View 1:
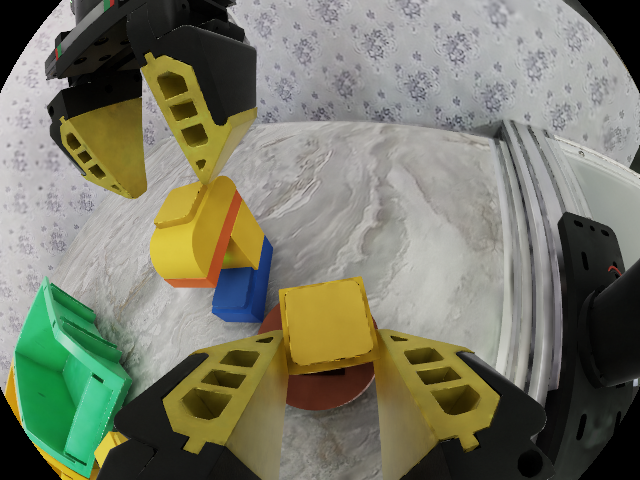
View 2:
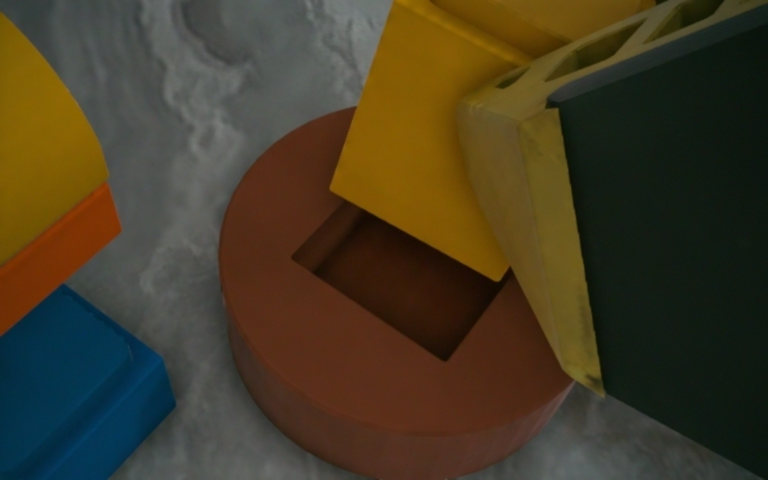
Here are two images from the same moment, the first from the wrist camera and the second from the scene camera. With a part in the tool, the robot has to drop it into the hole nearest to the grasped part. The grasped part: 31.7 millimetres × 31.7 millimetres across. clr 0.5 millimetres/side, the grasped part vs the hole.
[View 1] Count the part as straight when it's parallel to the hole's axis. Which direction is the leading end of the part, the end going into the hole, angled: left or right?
left

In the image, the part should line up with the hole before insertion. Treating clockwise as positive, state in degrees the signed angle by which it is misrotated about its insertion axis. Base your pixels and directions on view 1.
-10°

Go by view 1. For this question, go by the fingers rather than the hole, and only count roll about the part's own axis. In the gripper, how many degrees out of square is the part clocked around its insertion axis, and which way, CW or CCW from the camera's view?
10° CCW

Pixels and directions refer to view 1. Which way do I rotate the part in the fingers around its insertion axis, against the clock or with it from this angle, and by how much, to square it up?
With the clock, 10°

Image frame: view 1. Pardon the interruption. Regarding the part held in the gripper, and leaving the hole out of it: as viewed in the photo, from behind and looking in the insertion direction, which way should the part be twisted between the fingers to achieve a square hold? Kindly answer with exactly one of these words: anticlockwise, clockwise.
clockwise

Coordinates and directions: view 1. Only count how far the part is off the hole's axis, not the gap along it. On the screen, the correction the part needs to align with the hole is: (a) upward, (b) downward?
(b) downward

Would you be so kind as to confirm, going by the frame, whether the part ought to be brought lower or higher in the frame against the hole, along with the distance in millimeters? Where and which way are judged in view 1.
Lower, 1.4 mm

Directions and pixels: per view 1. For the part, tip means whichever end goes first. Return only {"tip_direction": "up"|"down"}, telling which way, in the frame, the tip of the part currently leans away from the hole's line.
{"tip_direction": "up"}

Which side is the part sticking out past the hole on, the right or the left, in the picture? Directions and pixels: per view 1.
right
